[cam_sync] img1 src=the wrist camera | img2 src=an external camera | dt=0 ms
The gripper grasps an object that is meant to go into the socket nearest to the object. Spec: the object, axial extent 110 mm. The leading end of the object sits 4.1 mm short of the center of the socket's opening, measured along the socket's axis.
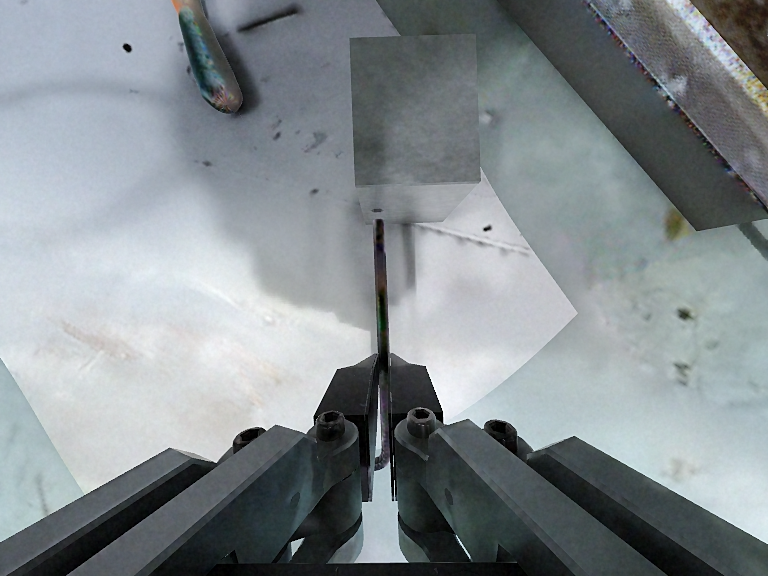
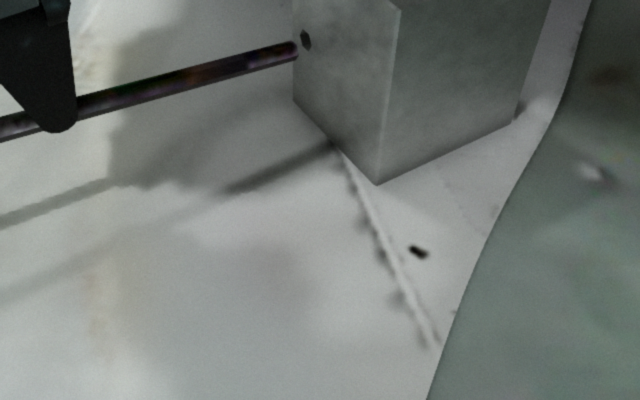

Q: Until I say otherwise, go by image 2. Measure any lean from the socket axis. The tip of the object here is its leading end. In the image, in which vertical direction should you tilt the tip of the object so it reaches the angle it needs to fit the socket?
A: Up

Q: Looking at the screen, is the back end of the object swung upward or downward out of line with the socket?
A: upward

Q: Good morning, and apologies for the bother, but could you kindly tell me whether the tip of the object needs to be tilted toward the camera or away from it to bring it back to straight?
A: Toward

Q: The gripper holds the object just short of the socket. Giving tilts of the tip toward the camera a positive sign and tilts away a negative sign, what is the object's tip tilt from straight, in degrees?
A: -3°

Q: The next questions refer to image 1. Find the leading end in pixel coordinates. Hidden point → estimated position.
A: (378,220)

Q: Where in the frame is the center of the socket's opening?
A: (377,210)

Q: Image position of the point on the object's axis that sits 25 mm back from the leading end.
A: (380,274)

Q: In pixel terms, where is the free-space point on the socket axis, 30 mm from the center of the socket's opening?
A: (379,276)

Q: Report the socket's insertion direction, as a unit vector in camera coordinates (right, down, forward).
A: [-0.04, -1.00, -0.01]

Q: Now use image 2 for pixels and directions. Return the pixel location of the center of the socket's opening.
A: (305,40)

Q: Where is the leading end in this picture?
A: (293,50)

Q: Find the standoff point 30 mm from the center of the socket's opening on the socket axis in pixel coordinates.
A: (206,73)

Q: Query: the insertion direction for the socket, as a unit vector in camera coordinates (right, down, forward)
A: [0.84, -0.38, 0.39]

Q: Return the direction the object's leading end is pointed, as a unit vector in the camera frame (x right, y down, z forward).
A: [0.83, -0.34, 0.44]

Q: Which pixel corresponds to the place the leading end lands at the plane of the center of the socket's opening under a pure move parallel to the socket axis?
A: (306,45)

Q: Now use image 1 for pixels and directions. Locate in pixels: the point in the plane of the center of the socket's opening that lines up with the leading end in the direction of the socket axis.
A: (378,211)

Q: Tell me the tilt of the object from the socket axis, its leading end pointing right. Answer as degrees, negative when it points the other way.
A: 0
